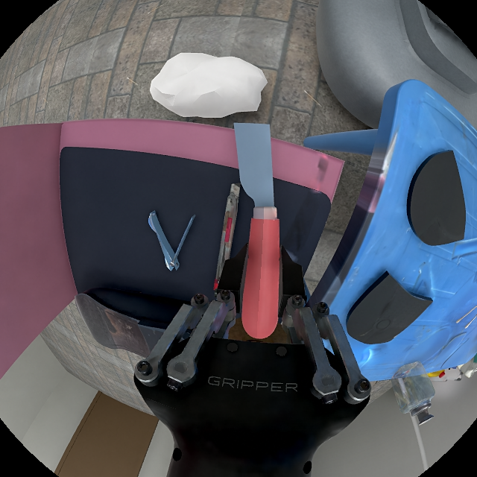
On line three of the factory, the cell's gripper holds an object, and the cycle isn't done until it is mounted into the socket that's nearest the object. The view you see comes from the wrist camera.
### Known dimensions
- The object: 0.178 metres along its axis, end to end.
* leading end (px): [258, 334]
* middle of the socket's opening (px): [258, 343]
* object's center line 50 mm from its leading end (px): [260, 285]
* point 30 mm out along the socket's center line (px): [264, 322]
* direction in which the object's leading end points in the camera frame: [0.01, 0.98, 0.20]
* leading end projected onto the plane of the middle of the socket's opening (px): [256, 341]
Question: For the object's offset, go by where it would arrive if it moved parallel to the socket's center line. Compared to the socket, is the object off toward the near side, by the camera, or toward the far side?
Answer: Toward the far side, 1.9 mm.
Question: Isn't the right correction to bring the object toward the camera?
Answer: Yes
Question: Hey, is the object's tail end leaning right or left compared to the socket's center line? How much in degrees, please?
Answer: left, 10°
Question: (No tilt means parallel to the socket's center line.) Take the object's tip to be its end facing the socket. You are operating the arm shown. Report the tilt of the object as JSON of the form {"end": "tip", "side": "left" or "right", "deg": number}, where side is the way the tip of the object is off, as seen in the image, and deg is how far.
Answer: {"end": "tip", "side": "right", "deg": 10}
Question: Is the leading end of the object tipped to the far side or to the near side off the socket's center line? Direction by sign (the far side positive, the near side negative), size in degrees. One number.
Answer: -10
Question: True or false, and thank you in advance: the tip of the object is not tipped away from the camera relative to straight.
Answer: True
